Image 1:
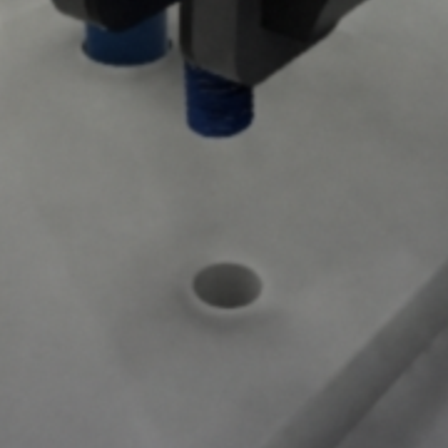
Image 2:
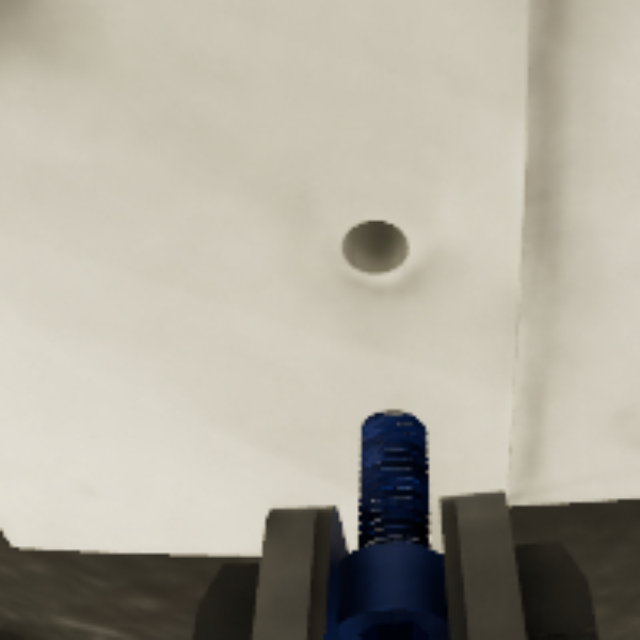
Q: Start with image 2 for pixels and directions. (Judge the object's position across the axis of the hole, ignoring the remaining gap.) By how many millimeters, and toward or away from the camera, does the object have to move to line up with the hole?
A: 4.8 mm toward the camera.
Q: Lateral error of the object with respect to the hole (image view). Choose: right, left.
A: Right
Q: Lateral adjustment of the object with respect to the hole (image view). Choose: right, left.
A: Left
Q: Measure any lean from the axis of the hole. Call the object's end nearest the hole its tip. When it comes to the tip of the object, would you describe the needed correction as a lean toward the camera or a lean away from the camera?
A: Away
